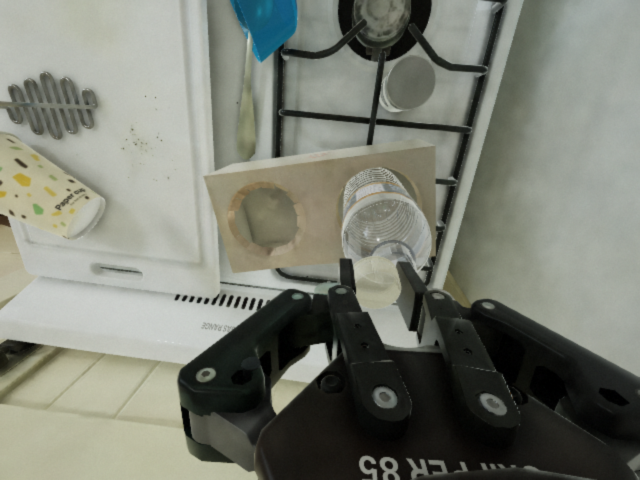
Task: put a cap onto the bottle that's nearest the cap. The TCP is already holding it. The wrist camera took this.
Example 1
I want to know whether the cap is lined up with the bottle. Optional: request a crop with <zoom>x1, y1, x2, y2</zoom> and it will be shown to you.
<zoom>300, 170, 460, 330</zoom>
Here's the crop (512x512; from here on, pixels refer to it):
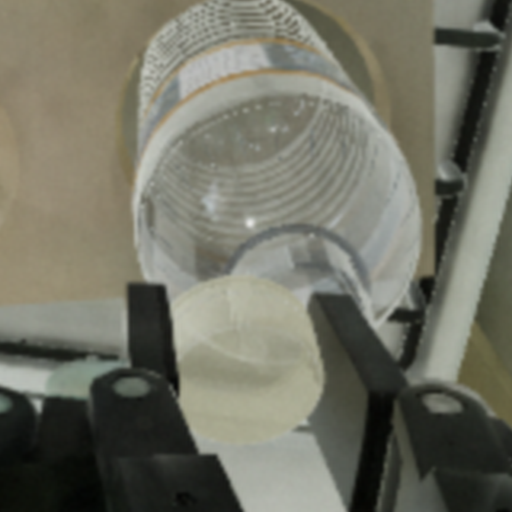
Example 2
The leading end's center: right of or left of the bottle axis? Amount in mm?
12.3 mm left
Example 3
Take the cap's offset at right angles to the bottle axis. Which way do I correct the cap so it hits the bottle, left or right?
right
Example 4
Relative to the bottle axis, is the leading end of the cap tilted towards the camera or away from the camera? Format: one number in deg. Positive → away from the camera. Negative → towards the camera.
-7.9
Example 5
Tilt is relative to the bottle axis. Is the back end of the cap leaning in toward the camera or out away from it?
away
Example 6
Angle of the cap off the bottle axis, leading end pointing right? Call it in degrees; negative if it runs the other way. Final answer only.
-1.2
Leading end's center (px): (234, 340)
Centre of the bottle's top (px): (301, 320)
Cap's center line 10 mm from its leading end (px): (241, 375)
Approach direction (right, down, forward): [0.10, -0.38, 0.92]
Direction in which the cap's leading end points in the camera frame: [0.04, -0.49, 0.87]
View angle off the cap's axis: 37.3°
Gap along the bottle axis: 3.7 mm
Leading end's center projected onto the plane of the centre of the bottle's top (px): (233, 330)
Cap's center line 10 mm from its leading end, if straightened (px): (238, 369)
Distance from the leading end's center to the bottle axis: 12.3 mm
